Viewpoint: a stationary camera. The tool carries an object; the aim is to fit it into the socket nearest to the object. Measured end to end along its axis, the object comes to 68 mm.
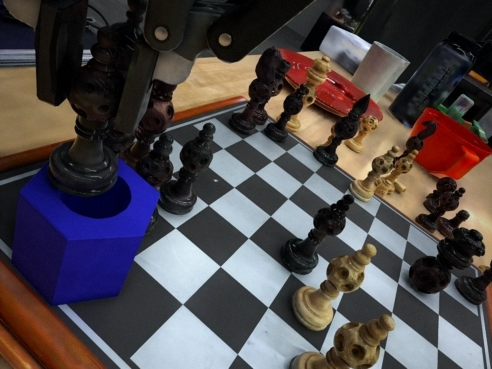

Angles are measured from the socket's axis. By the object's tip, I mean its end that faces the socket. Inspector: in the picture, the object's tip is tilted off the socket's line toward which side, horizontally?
Right
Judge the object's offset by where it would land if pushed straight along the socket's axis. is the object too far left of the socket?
yes
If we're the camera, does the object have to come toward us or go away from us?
toward us
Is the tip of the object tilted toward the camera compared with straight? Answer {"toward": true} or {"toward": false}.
{"toward": false}
